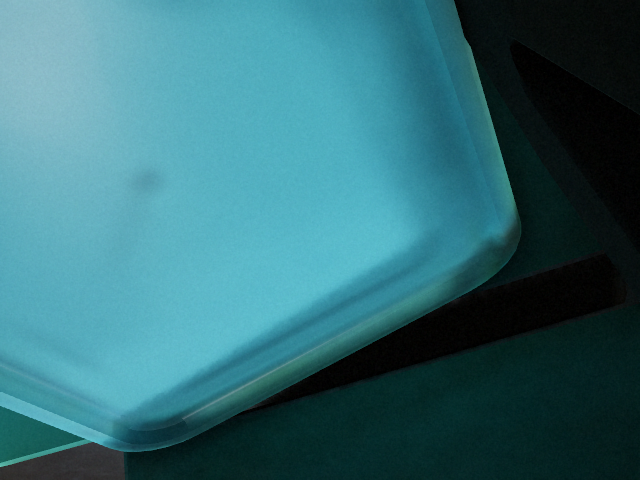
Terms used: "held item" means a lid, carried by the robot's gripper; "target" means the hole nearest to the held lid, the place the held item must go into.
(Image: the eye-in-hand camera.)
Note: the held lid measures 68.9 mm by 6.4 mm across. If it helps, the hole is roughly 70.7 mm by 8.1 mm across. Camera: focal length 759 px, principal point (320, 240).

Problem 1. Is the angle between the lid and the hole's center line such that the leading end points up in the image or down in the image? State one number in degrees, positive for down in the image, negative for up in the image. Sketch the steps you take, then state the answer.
Leading end at (326, 349)
50 mm back along its center line: (156, 187)
If it were straight, that would be at (164, 204)
The difference has a component of 19.7 px up in the image
At about 8.73 px/mm, that's 19.7 / 8.73 = 2.3 mm
Its back end leans asin(2.3 / 50) = 3° that way, so its leading end points down in the image
Answer: 3

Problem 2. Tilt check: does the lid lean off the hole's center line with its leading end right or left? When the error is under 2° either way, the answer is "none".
none

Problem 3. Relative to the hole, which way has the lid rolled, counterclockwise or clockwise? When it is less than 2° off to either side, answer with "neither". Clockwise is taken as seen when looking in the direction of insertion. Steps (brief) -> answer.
Across its leading end, its midline runs from (169, 433) to (492, 261)
Matched to the hole, that would run from (164, 400) to (507, 293)
So it's rolled about 12° counterclockwise
Answer: Counterclockwise

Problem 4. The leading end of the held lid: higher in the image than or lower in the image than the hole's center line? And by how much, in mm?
Lower, 0.4 mm
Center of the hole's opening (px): (391, 344)
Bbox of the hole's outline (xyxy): [186, 252, 625, 424]
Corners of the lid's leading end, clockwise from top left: (165, 415), (483, 244), (503, 277), (175, 450)
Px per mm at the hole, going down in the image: 6.2
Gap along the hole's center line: 2.1 mm
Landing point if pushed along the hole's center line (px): (331, 353)
